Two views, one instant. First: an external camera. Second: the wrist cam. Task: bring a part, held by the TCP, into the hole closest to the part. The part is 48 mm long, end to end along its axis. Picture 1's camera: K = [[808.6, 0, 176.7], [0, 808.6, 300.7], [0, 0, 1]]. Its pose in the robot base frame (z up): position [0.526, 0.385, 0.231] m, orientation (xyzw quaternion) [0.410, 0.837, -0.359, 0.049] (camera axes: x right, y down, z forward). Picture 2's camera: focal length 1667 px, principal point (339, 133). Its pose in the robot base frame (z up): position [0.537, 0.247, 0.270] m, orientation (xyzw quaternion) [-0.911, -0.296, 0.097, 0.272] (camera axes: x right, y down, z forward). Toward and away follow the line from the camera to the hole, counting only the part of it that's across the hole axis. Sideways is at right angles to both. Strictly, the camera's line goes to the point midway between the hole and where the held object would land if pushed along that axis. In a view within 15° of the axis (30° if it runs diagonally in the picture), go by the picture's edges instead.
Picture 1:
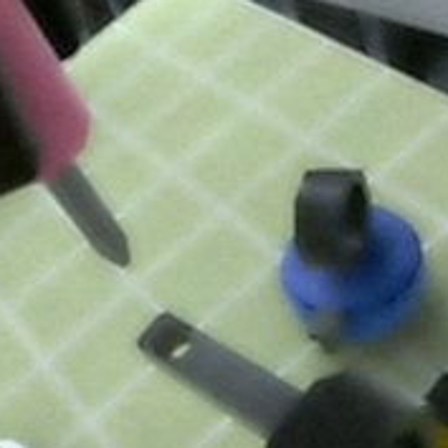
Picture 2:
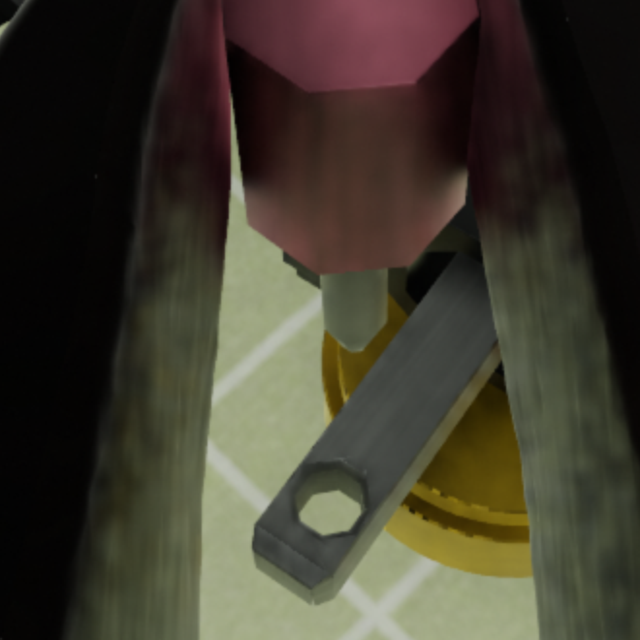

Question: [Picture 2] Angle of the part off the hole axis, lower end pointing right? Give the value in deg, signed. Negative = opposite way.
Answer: 0.0
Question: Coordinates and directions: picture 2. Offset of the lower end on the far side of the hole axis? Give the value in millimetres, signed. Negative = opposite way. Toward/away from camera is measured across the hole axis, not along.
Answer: 3.3
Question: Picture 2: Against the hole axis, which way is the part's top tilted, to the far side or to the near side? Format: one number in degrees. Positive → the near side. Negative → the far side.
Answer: 0.7
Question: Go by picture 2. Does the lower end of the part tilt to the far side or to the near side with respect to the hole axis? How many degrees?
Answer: Far side, 0.7°
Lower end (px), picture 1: (125, 263)
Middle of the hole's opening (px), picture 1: (173, 341)
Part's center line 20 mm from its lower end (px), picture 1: (62, 176)
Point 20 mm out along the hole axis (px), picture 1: (127, 277)
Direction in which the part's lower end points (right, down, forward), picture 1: [0.39, 0.56, 0.73]
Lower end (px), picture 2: (354, 341)
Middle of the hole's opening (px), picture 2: (329, 499)
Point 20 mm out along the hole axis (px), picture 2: (324, 412)
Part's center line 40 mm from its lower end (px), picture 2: (349, 62)
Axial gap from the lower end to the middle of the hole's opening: 26.6 mm
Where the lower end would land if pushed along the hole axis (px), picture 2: (357, 465)
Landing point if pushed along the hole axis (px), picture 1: (188, 352)
